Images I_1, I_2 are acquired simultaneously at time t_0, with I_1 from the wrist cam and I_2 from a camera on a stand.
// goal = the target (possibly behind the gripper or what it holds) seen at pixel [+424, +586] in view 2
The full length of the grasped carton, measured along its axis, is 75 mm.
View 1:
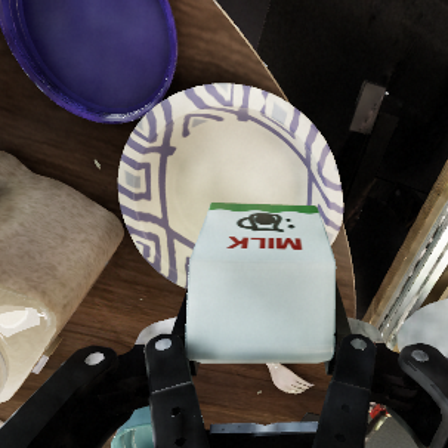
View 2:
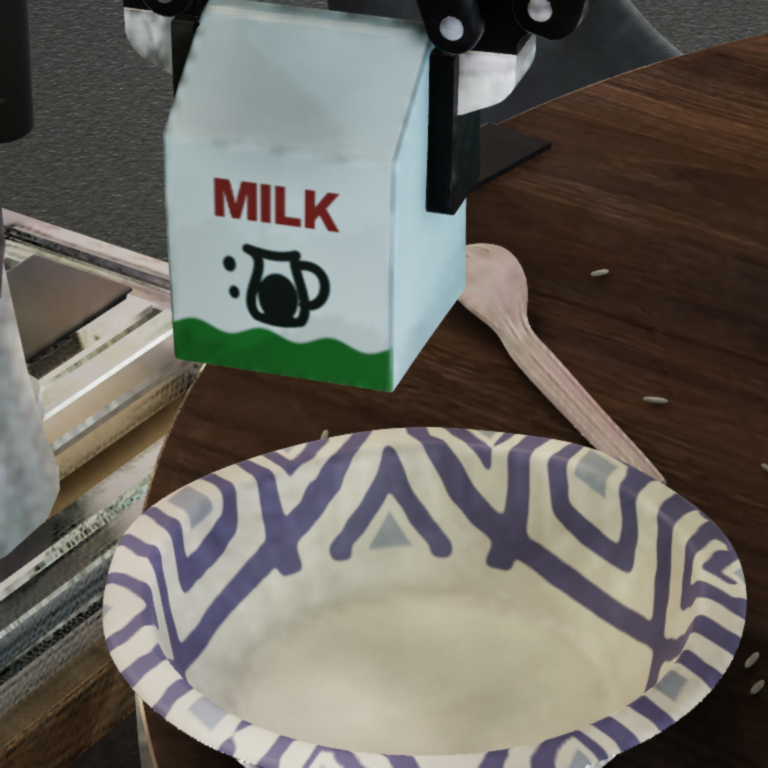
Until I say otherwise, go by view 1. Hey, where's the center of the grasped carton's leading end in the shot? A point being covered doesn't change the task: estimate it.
(263, 249)
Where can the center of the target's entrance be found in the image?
(233, 212)
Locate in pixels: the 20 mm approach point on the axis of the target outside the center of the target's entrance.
(231, 224)
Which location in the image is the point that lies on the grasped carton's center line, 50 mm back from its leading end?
(263, 309)
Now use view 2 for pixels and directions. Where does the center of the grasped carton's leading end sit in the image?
(322, 326)
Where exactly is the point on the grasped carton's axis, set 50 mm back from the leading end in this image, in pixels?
(318, 120)
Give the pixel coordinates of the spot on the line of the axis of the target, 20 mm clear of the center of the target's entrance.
(424, 514)
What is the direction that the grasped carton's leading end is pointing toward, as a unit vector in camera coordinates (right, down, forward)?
[0.00, 0.87, 0.49]
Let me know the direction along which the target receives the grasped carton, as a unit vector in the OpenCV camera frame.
[0.01, 0.87, 0.50]
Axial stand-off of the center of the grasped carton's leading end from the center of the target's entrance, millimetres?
70.7 mm
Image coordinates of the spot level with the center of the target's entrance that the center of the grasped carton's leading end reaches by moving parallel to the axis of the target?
(328, 591)
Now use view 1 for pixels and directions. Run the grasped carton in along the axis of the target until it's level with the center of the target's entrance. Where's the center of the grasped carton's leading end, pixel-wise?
(263, 200)
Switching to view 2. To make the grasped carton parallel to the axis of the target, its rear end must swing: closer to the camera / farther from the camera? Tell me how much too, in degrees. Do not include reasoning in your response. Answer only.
0°
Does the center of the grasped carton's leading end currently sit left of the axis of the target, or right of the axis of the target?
Left
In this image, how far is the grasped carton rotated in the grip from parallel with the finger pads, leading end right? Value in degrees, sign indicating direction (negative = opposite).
0
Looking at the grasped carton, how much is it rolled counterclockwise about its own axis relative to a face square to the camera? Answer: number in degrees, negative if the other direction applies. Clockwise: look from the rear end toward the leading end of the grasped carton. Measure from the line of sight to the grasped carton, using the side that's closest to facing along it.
-21
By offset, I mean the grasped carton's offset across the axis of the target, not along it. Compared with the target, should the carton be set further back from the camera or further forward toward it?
Further back
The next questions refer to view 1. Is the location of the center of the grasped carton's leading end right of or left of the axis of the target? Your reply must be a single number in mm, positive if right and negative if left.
19.7
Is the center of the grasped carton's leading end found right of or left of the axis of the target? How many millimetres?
Right, 19.7 mm
